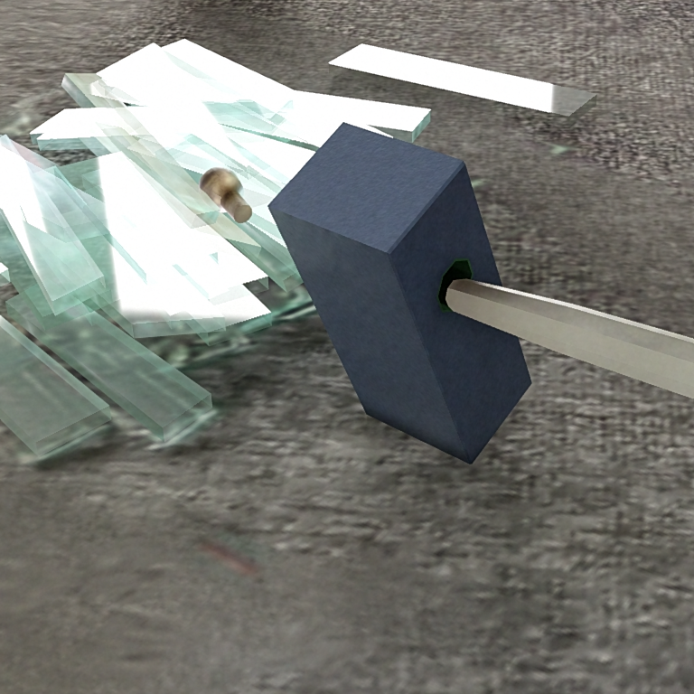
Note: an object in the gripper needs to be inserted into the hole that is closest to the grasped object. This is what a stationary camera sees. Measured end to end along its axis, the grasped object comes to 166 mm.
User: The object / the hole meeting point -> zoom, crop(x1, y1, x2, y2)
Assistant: crop(400, 190, 570, 360)
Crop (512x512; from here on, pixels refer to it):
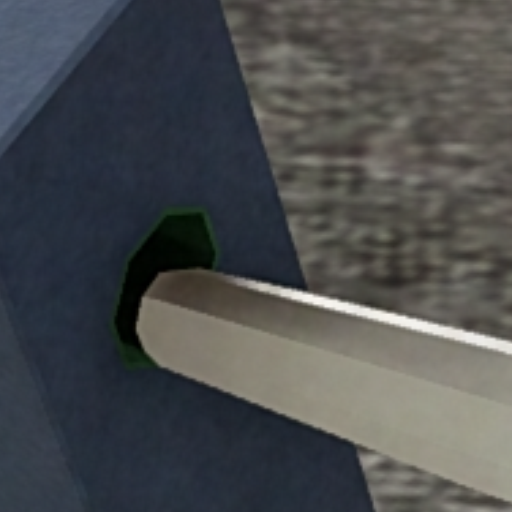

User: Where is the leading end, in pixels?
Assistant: (160, 310)

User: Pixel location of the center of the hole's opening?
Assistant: (165, 287)

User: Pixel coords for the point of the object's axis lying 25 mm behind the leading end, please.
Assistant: (465, 405)

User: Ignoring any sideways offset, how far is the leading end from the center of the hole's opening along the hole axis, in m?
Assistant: 0.0008 m

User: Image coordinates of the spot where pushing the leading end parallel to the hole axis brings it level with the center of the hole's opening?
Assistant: (152, 307)

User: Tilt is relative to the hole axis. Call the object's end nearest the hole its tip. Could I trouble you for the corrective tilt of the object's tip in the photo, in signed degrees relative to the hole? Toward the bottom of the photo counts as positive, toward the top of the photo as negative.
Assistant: -4°

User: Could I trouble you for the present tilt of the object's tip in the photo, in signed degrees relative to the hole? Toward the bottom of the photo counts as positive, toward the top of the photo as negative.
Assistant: +4°

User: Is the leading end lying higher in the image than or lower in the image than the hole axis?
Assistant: Lower

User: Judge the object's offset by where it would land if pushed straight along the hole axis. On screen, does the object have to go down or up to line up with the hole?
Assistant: Up
